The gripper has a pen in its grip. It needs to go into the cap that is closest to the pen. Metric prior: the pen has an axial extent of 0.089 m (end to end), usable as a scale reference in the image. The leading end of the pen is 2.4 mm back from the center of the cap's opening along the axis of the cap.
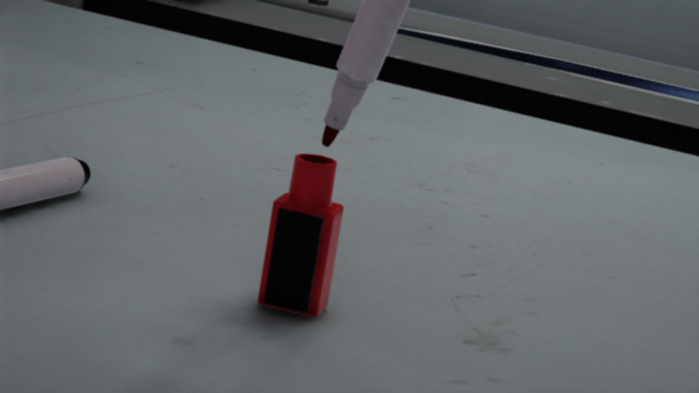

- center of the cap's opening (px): [316, 159]
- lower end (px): [325, 145]
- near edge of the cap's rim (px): [315, 162]
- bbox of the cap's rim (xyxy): [299, 154, 333, 163]
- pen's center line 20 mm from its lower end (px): [359, 65]
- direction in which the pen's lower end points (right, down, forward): [-0.36, 0.84, 0.41]
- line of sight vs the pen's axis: 67 deg
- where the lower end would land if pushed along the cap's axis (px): [323, 155]
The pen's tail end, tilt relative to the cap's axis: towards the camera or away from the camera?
towards
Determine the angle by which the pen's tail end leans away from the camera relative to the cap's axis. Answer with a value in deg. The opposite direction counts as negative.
-11
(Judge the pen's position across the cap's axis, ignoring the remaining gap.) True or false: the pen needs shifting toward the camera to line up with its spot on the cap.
True
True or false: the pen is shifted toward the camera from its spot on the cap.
False
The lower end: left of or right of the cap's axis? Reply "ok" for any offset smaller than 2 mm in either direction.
ok
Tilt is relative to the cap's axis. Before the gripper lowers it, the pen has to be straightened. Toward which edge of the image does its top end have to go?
Left
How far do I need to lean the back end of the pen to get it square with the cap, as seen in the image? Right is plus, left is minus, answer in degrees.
-12°
